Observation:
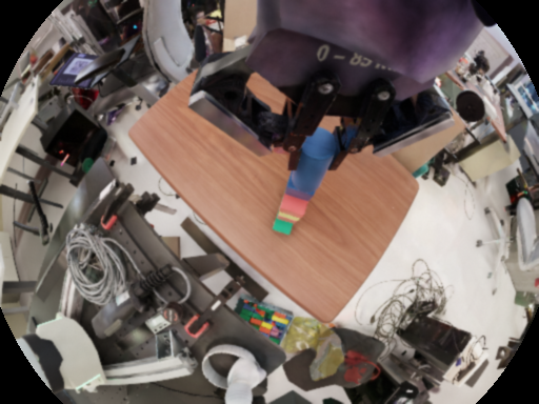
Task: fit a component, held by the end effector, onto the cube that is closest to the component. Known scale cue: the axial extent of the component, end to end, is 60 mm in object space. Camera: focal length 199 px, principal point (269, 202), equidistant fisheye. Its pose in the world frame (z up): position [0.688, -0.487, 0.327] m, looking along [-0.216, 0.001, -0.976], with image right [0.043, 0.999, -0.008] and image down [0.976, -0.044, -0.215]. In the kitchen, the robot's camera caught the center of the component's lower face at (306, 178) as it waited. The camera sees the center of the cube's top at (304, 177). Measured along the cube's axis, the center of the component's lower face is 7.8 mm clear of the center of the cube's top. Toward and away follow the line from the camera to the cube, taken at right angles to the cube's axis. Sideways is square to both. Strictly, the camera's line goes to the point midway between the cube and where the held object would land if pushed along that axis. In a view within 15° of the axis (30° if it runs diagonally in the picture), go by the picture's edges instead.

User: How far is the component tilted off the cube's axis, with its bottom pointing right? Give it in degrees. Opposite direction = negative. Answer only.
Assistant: 4
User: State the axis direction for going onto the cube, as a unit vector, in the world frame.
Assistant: [0.00, 0.00, -1.00]
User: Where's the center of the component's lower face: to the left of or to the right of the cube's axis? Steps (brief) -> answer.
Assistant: Bottom at (306, 178), cube at (304, 177)
Gap along the axis ≈ 7.8 mm
Pushed straight on, it lands at (305, 181)
Its miss has a component of 2.5 px right
Scale that way ≈ 0.97 px/mm
Offset = 2.5 / 0.97 = 2.6 mm
Answer: right
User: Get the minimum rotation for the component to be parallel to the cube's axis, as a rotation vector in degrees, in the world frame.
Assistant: [-1, 8, 0]
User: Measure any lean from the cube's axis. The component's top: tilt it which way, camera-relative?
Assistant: Toward the camera.
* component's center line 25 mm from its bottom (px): (310, 166)
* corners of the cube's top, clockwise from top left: (294, 161), (321, 169), (314, 195), (286, 186)
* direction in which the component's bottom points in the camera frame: [0.03, 0.34, 0.94]
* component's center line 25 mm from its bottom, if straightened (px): (311, 169)
